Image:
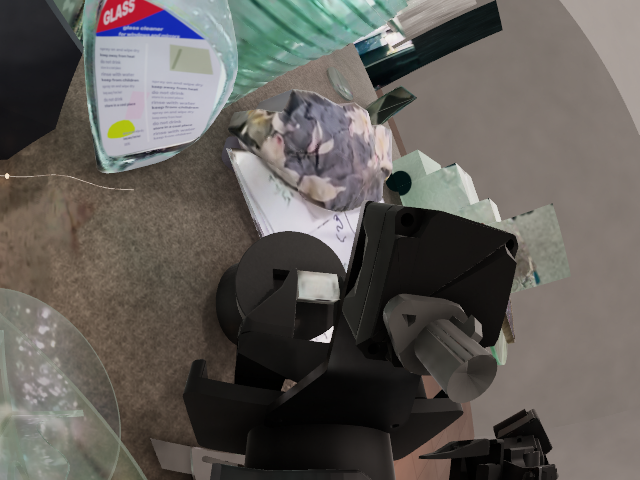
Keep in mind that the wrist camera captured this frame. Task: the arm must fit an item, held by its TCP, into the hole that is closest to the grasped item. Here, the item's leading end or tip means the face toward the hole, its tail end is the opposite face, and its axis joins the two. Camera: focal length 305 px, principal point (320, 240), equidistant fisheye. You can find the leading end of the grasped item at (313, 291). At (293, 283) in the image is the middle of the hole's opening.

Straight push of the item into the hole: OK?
Not yet. Tilt the item's tail end 2 deg up in the image, pivoting on its leading end. Shift the item 12.3 mm left and 6.5 mm up in the image. Then slide it straight in.
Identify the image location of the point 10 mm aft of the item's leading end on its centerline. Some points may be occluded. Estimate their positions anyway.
(316, 287)
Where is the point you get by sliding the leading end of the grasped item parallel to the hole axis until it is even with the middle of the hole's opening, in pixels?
(311, 293)
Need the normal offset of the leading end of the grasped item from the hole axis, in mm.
13.9 mm
